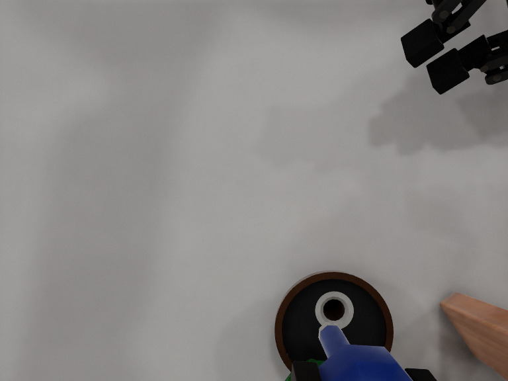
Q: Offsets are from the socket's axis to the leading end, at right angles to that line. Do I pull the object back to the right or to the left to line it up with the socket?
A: right
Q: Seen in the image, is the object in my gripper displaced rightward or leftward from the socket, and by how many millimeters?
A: Leftward, 9.8 mm
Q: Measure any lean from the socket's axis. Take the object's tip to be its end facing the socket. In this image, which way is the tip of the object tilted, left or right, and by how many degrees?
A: Left, 4 degrees
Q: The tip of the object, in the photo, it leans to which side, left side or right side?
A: left
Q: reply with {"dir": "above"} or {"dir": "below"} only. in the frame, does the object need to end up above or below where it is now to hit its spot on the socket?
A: {"dir": "below"}
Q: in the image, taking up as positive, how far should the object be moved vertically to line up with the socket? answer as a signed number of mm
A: -2.4 mm
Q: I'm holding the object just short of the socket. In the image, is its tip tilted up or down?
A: Up
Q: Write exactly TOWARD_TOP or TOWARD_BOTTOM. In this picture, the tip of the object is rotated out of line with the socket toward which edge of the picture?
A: TOWARD_TOP
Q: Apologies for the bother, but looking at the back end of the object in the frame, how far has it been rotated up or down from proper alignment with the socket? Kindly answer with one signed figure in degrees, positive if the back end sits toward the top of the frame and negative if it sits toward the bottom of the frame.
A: -6°
